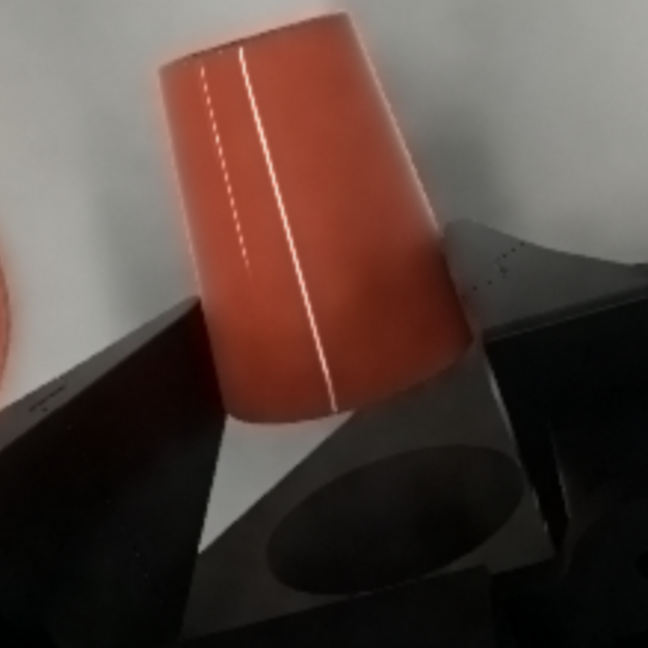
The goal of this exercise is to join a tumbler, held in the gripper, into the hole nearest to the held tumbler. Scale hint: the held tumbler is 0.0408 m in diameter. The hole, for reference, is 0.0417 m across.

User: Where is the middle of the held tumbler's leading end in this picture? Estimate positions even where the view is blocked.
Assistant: (351, 364)

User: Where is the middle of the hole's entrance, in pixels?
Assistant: (394, 512)

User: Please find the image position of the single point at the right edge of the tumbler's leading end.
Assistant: (475, 323)

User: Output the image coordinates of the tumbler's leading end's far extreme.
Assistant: (340, 329)

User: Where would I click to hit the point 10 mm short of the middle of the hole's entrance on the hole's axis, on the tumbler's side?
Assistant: (375, 452)

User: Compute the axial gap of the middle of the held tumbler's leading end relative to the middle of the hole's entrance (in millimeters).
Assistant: 23.7 mm

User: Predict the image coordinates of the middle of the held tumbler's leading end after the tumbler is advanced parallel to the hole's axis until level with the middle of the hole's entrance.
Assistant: (395, 505)

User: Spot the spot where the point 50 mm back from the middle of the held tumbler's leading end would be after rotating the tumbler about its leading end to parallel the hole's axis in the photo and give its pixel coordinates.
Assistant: (255, 57)

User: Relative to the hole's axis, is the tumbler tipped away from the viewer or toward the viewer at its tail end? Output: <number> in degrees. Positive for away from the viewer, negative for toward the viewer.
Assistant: 1

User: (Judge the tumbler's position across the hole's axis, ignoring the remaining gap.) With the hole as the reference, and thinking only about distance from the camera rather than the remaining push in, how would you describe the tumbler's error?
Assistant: Further from the camera than the target

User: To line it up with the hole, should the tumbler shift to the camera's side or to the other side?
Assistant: the camera's side
